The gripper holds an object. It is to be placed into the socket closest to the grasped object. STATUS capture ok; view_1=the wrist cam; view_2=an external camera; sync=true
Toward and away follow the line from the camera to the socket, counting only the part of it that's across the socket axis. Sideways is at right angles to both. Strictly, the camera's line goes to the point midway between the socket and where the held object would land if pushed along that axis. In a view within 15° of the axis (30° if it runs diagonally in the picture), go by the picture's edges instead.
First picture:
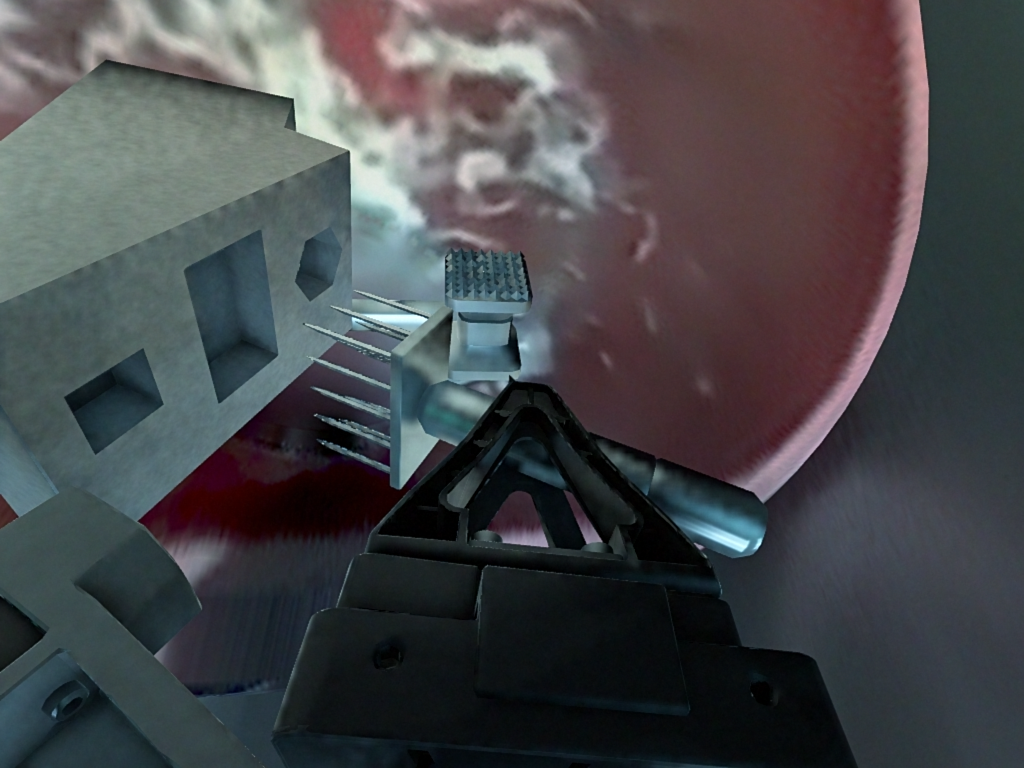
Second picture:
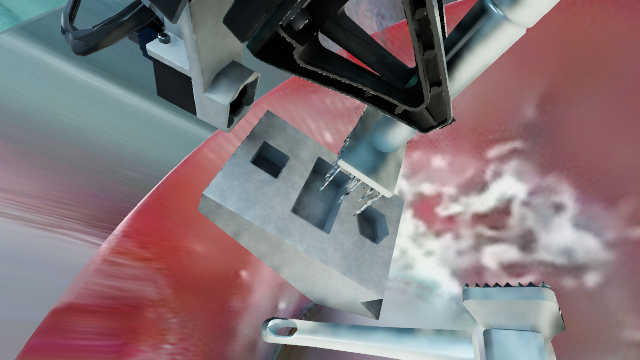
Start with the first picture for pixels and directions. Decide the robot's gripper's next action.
Tilt the object's rear end 5.0° further from the camera, pivoting on its leading end. Turn it 3.1° anticlockwise, as seen from its rear end. Shift the object 2.6 mm toward the top of the picture and 4.2 mm nearer to the camera. Then guide it straight in.
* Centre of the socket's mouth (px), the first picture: (239, 319)
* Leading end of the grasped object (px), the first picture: (334, 367)
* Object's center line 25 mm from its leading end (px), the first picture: (401, 393)
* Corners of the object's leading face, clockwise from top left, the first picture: (302, 322), (354, 289), (359, 400), (316, 441)
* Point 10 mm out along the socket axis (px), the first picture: (265, 330)
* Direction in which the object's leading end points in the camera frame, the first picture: [-0.92, -0.33, 0.21]
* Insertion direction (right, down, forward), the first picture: [-0.92, -0.36, 0.12]
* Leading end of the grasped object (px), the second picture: (347, 176)
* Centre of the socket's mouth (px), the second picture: (323, 192)
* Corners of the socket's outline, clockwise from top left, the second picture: (318, 156), (351, 177), (329, 235), (290, 211)
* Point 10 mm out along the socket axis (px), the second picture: (330, 187)
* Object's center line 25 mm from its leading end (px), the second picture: (370, 152)
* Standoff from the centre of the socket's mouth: 35.0 mm
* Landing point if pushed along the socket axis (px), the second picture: (322, 198)
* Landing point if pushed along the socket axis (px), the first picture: (243, 330)
